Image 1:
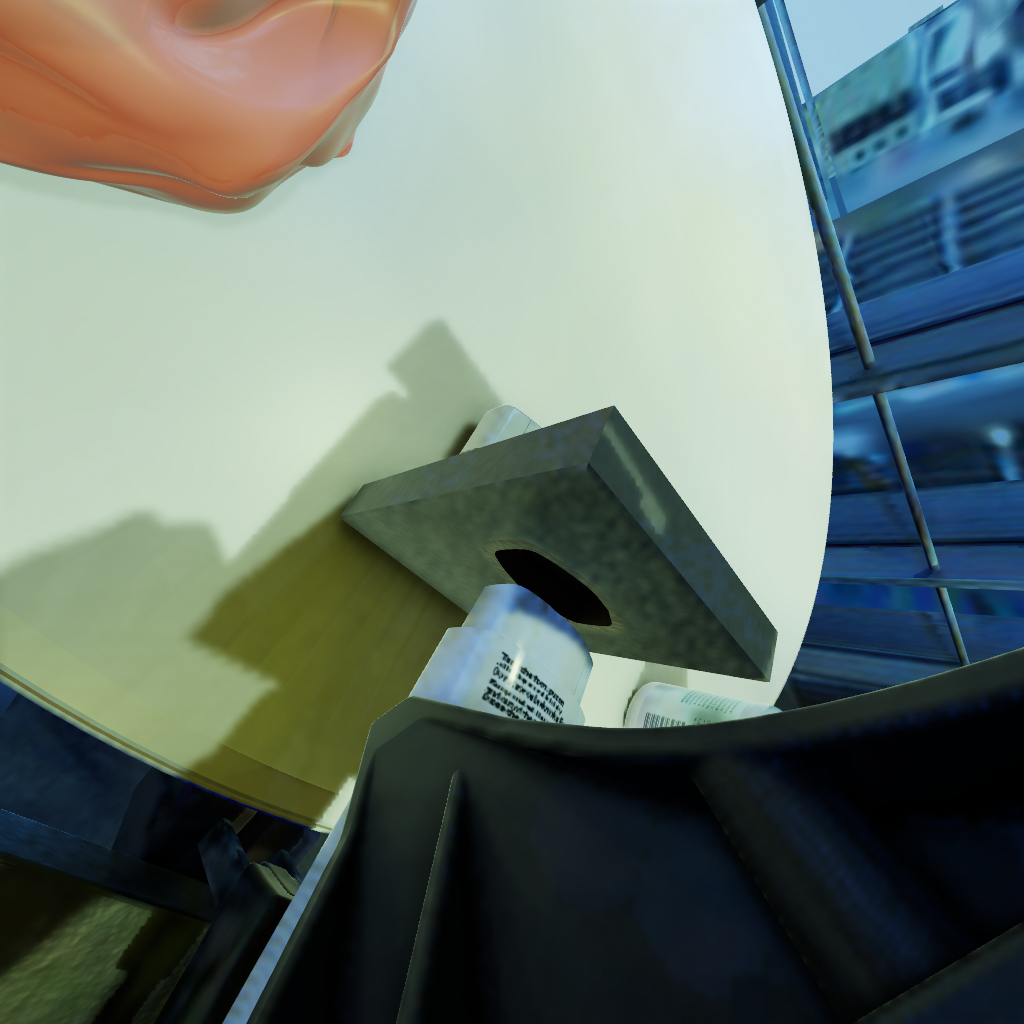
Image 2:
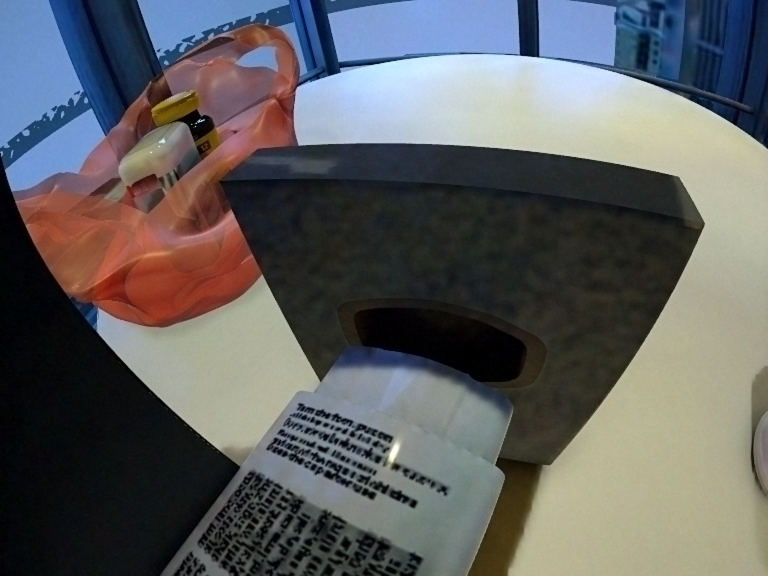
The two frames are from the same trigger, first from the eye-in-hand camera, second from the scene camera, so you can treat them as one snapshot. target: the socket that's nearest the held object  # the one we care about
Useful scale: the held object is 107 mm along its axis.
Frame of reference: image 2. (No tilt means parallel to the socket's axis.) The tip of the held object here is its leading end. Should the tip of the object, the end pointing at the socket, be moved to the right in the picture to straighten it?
No
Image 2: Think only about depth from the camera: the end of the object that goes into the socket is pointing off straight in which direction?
Away from the camera
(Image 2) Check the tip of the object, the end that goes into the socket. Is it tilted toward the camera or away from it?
Away from it
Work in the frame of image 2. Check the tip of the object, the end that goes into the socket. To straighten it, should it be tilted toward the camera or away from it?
Toward the camera
